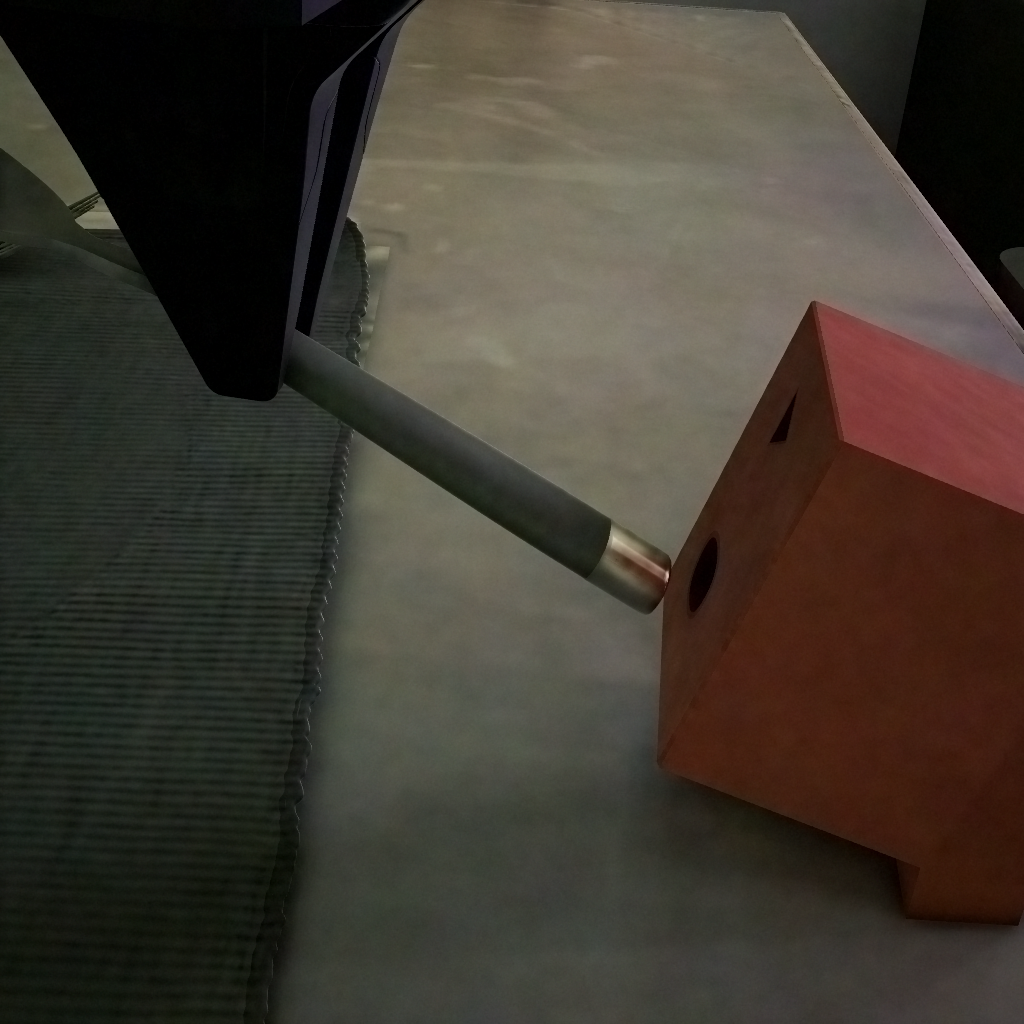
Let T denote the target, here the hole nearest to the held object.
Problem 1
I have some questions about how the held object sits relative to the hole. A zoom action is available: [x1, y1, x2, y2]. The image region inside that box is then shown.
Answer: [390, 360, 860, 830]
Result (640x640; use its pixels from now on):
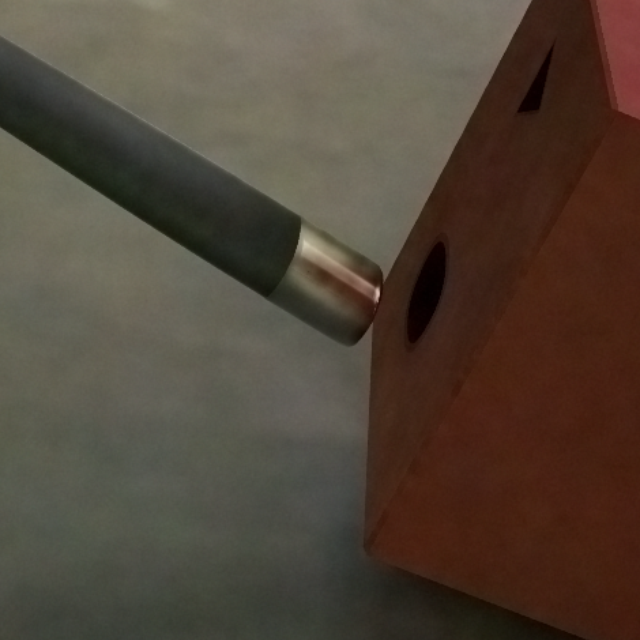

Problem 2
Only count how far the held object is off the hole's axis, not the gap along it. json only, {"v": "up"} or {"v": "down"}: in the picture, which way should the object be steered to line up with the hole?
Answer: {"v": "up"}

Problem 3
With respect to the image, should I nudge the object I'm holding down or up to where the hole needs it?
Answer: up

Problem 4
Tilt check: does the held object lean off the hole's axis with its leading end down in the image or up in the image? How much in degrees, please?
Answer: down, 7.7°

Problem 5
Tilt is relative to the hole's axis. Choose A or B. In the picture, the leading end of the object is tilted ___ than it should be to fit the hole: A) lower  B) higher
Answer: A
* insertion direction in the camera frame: [0.93, 0.37, 0.08]
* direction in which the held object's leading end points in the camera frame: [0.86, 0.49, 0.14]

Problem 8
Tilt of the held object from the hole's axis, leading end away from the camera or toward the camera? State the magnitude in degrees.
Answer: away, 3.8°

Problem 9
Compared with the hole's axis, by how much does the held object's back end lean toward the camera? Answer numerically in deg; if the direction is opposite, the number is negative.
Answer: 3.8
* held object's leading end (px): x=366, y=308
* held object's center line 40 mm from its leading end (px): x=86, y=150
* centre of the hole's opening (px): x=426, y=292

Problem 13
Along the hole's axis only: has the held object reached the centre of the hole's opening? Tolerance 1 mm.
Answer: no
